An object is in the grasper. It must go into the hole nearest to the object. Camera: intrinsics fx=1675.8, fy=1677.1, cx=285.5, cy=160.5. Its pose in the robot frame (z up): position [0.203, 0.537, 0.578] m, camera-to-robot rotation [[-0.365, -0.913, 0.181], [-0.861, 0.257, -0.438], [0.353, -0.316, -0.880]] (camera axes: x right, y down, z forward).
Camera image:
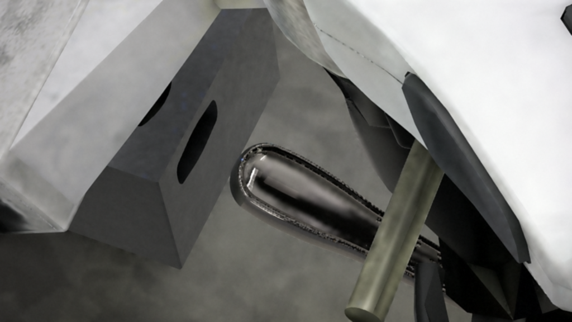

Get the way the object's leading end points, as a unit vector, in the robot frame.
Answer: [0.74, 0.67, -0.09]

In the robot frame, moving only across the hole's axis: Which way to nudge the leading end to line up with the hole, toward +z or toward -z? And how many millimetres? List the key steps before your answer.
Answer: Move toward the bottom of the picture ≈ -2.2 mm, along [-0.75, 0.52, -0.40]
Move away from the viewer ≈ 1.9 mm, along [0.00, -0.62, -0.79]
z: -2.2 × -0.4 + 1.9 × -0.79 = -0.6 mm
Answer: 0.6 mm -z

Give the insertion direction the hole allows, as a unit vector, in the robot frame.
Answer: [0.66, 0.59, -0.47]

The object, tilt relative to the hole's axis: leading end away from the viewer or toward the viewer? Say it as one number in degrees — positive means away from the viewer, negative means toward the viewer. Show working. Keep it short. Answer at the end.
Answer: If it were straight, the object would be seen about 72° from end-on
It's seen about 93° from end-on
Its tail end leans 93 - 72 = 21° away from the viewer, so its leading end points toward the viewer
Answer: -21

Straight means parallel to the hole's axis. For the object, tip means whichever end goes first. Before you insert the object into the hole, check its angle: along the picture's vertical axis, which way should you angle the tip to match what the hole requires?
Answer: Down

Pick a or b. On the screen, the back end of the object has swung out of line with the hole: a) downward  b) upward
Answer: a
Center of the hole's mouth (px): (197, 142)
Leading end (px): (234, 163)
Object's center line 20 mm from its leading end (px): (302, 199)
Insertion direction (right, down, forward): [-0.91, -0.30, 0.27]
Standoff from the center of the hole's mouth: 12.2 mm
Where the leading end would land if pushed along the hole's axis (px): (192, 149)
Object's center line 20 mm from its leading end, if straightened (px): (305, 186)
